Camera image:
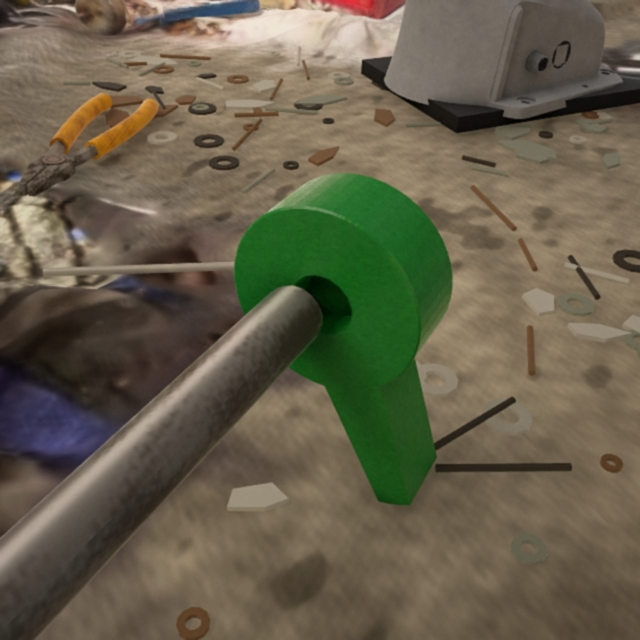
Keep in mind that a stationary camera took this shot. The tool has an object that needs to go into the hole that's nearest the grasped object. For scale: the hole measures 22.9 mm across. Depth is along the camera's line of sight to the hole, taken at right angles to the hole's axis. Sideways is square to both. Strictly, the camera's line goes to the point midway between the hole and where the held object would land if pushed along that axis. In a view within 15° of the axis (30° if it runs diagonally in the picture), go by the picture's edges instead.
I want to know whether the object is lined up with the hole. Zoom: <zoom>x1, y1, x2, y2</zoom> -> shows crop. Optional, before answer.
<zoom>150, 200, 410, 460</zoom>
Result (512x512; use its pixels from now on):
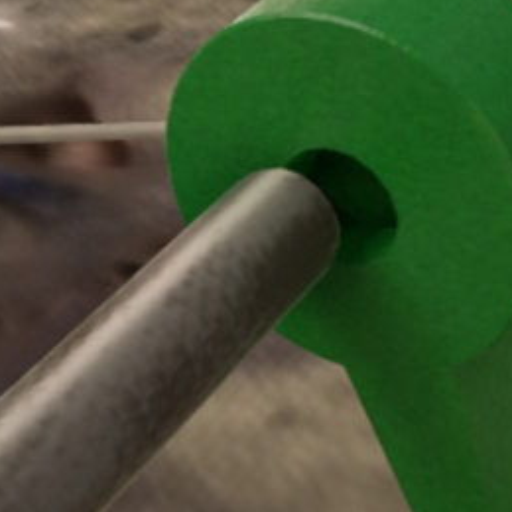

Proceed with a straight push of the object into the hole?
Not yet. Shift the object 5 mm to the right and 9 mm nearer to the camera. Then guide it straight in.
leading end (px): (290, 217)
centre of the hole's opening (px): (337, 207)
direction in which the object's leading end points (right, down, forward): [0.49, -0.52, 0.70]
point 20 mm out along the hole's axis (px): (278, 268)

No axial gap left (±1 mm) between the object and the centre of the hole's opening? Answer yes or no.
yes
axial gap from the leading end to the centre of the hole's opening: 1 mm
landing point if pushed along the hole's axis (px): (293, 215)
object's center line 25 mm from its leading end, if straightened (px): (214, 294)
